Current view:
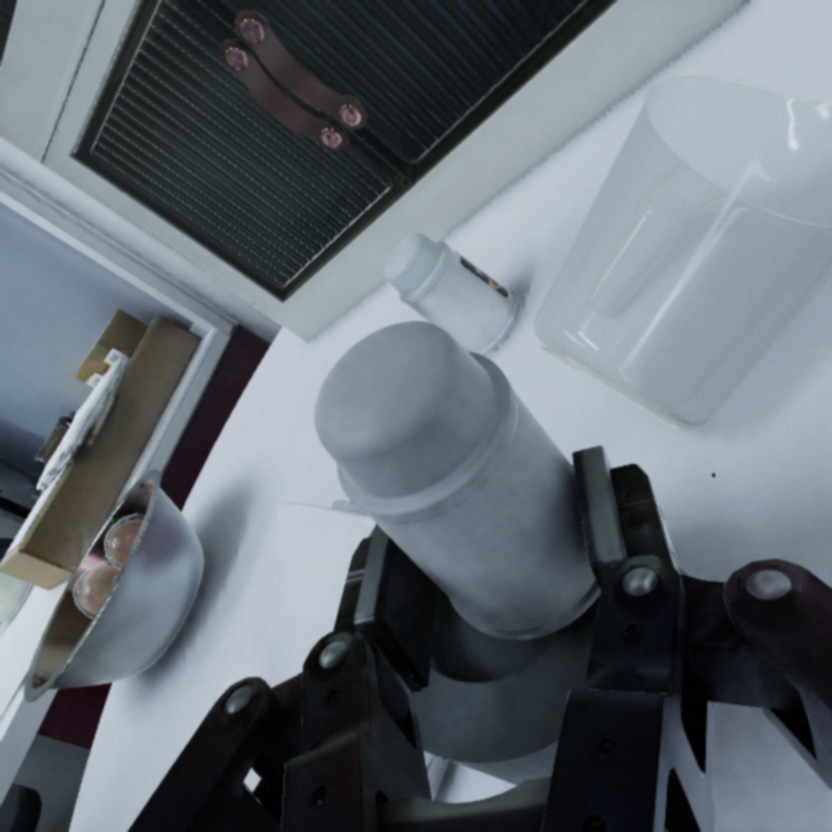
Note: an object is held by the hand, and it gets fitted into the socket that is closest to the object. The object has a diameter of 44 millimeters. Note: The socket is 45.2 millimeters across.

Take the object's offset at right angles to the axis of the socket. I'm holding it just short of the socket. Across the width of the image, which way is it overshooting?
To the right.

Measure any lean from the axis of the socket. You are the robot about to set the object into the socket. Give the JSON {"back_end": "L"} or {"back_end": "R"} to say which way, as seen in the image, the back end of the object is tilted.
{"back_end": "L"}

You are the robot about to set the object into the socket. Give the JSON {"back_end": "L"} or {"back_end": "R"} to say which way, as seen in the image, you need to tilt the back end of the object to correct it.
{"back_end": "R"}

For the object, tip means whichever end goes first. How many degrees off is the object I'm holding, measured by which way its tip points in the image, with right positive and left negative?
3°

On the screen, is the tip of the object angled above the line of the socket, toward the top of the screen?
No

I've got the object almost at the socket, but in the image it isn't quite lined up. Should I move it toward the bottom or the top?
bottom

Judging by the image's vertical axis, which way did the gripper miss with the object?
Up
